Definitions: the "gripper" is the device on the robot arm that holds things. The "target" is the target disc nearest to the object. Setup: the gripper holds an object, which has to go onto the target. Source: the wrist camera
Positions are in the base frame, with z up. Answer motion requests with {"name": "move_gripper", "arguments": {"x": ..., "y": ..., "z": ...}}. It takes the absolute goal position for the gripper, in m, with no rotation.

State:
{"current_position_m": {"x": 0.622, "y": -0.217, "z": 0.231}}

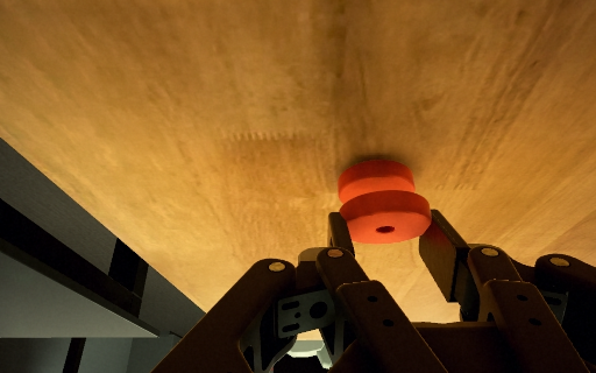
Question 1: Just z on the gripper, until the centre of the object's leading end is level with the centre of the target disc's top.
{"name": "move_gripper", "arguments": {"x": 0.622, "y": -0.217, "z": 0.213}}
